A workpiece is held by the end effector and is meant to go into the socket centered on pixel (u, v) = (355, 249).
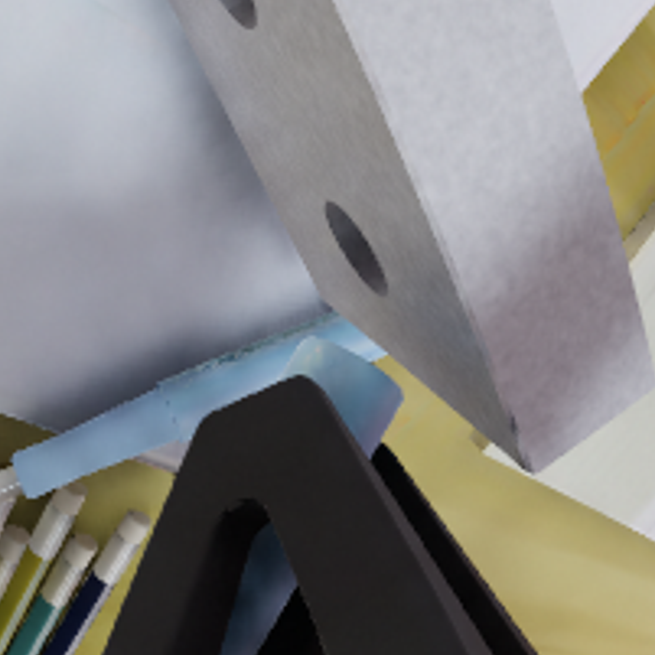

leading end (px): (354, 367)
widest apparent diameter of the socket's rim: 113 px
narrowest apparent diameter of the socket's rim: 26 px
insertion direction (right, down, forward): [0.83, -0.54, 0.13]
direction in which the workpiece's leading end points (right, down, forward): [0.50, -0.85, 0.16]
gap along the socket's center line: 10 mm
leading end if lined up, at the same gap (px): (289, 290)
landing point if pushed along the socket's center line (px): (426, 320)
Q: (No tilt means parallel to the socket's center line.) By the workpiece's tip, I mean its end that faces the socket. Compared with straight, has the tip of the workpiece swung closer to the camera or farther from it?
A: farther
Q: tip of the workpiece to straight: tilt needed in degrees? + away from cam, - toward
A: -5.8°
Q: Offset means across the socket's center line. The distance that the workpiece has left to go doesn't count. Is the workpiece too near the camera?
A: Yes
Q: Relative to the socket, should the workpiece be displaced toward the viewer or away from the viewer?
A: Away from the viewer
